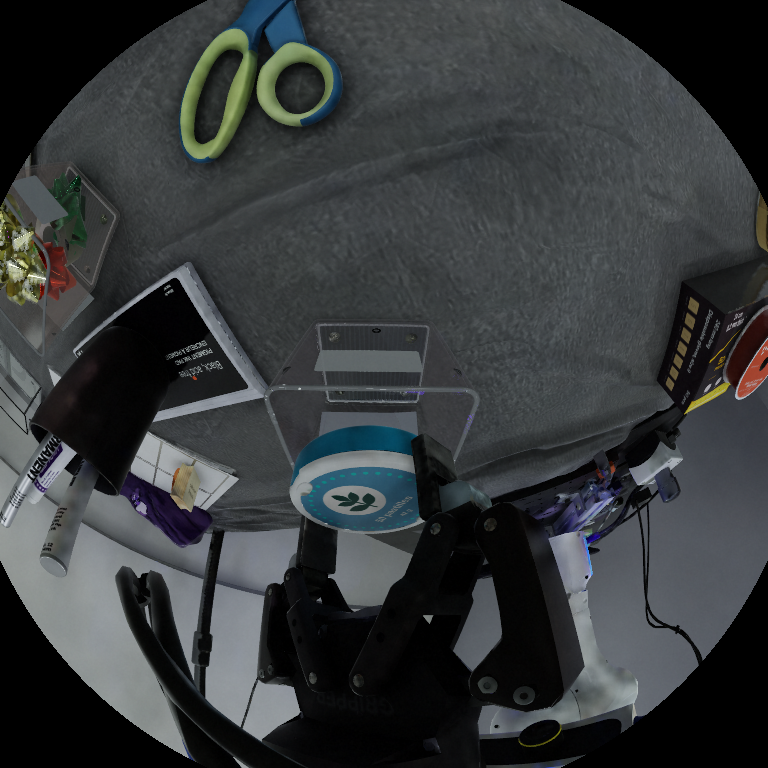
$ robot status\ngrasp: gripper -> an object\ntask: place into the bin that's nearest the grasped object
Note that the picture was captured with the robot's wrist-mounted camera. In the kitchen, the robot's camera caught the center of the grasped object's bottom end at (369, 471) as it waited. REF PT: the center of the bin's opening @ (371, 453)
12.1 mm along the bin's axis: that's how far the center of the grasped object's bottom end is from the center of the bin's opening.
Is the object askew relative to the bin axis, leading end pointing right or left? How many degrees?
left, 1°
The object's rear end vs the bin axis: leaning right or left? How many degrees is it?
right, 1°
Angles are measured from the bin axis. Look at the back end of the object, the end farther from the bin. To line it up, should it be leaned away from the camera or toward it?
Away
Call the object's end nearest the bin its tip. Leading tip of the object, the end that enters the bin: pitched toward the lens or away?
Away
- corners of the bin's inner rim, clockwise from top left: (263, 390), (479, 392), (440, 488), (302, 487)
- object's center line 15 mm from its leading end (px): (369, 496)
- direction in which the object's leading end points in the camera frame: [-0.04, -0.62, 0.78]
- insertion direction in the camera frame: [-0.01, -0.69, 0.72]
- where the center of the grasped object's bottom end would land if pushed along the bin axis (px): (369, 452)
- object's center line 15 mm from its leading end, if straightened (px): (368, 497)
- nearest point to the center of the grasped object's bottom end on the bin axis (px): (371, 472)
